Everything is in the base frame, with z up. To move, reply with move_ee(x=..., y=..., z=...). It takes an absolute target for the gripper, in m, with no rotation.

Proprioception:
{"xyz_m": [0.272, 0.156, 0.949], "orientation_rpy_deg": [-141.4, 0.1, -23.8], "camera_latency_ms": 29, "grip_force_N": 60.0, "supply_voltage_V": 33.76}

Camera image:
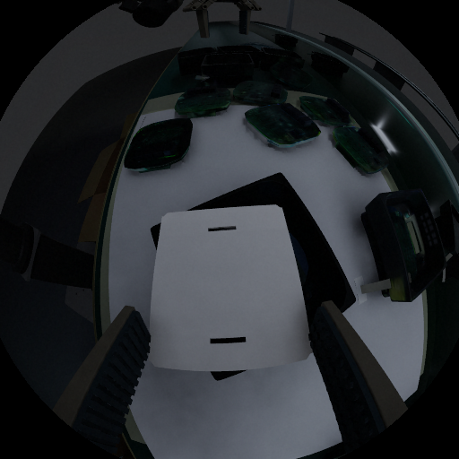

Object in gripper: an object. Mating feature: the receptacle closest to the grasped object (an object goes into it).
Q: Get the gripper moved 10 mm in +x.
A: move_ee(x=0.282, y=0.156, z=0.949)
